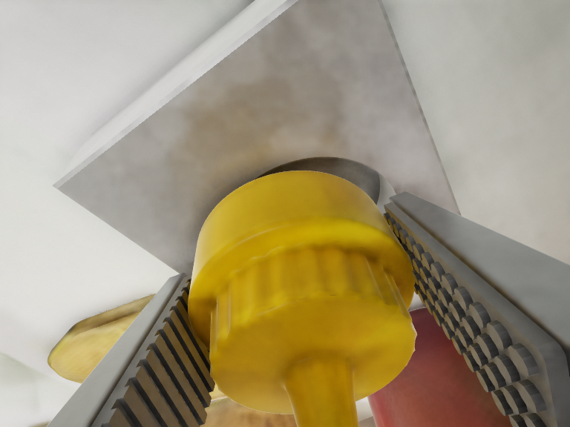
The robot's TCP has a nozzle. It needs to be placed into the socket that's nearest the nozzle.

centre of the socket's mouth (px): [311, 237]
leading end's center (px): [293, 253]
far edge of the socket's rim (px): [323, 291]
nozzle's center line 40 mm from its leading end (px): [322, 396]
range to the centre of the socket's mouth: 9.8 cm
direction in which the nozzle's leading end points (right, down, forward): [-0.12, -0.57, 0.82]
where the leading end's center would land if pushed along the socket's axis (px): [290, 241]
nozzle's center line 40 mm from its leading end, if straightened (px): [324, 402]

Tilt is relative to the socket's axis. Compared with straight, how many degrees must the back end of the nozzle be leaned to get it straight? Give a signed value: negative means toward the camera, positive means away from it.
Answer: +4°

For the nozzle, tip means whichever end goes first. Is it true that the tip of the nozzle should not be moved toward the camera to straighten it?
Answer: No
